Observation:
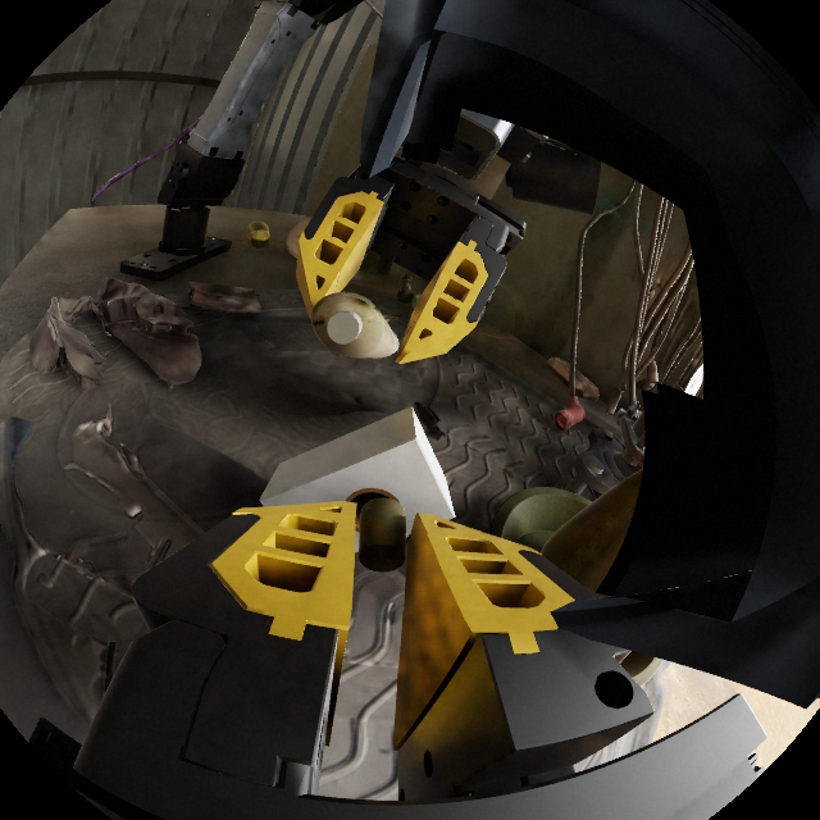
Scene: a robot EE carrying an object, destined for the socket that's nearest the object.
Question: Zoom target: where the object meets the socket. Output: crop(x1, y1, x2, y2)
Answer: crop(310, 430, 450, 570)
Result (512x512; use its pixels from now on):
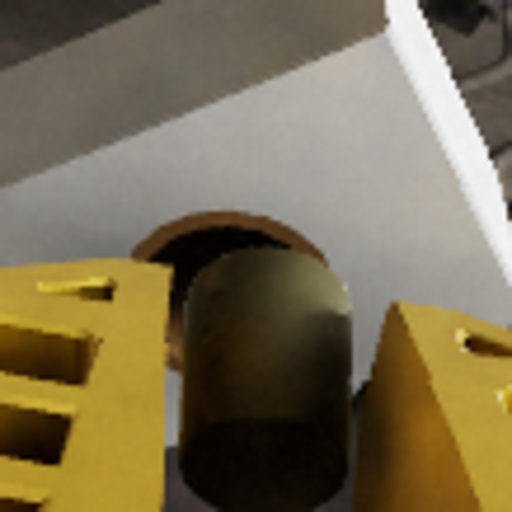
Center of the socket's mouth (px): (228, 302)
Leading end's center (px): (268, 307)
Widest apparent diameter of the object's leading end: 167 px
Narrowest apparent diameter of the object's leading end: 120 px
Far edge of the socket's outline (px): (225, 372)
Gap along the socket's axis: 5.4 mm
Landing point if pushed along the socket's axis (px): (269, 269)
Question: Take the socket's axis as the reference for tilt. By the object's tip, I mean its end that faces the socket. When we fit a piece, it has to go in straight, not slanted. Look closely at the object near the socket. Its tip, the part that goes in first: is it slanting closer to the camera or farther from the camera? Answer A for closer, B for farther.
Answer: A
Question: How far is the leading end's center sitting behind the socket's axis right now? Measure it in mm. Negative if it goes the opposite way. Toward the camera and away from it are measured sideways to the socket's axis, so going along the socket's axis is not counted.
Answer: -3.9
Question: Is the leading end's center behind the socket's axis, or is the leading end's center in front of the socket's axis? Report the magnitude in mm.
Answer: 3.9 mm in front
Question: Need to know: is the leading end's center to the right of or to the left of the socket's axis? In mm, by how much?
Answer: 3.4 mm right
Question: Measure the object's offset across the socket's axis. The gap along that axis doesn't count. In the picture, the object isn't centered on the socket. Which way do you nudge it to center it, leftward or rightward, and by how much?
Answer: Leftward, 3.4 mm
